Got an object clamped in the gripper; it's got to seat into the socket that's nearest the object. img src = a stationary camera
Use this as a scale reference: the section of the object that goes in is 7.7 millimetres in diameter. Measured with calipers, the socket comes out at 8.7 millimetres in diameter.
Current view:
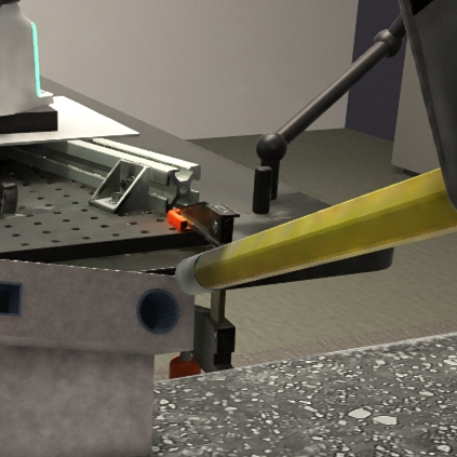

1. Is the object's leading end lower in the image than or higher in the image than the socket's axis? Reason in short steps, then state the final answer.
Leading end at (188, 277), socket at (158, 311)
Gap along the axis ≈ 16.1 mm
Pushed straight in, it lands at (160, 286)
Its miss has a component of 22.8 px toward the top of the picture
Scale that way ≈ 4.52 px/mm
Offset = 22.8 / 4.52 = 5.0 mm
So: Higher

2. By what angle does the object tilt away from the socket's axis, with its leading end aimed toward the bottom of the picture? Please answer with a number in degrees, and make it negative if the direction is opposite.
-1

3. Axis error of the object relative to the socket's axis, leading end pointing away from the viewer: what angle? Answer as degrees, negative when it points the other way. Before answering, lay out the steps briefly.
If it were straight, the object would be seen about 24° from end-on
It's seen about 22° from end-on
Its back end leans 24 - 22 = 2° toward the viewer, so its leading end points away from the viewer
So: 2

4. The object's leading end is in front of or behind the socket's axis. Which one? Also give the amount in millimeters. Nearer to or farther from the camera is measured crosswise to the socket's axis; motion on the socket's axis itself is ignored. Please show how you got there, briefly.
Leading end at (188, 277), socket at (158, 311)
Gap along the axis ≈ 16.1 mm
Pushed straight in, it lands at (160, 286)
Its miss has a component of 9.4 px away from the viewer
Scale that way ≈ 4.21 px/mm
Offset = 9.4 / 4.21 = 2.2 mm
So: Behind, 2.2 mm
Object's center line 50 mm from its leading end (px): (310, 240)
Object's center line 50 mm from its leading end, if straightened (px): (319, 233)
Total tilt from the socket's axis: 2 deg
